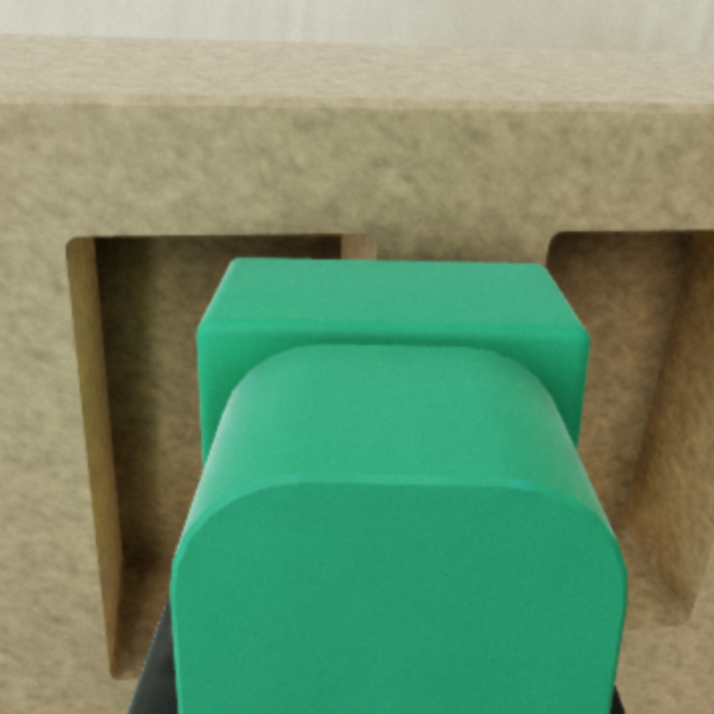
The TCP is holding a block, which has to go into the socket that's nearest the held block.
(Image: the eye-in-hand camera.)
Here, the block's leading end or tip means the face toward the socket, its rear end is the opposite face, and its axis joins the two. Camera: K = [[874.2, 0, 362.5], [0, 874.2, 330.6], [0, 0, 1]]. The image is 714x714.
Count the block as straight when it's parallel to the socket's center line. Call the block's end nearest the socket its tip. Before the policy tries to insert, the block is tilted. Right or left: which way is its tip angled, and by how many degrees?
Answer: Right, 9 degrees
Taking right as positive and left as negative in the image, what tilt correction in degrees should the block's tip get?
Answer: -9°
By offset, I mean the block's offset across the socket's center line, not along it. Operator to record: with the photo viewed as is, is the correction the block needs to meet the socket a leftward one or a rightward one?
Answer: Leftward
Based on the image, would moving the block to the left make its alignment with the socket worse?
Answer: No
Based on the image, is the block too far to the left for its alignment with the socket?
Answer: No
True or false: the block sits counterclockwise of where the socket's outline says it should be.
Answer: True.
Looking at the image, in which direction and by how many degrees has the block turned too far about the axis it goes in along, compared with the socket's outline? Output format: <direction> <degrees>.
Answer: counterclockwise 2
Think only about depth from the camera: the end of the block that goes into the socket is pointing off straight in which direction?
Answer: Away from the camera
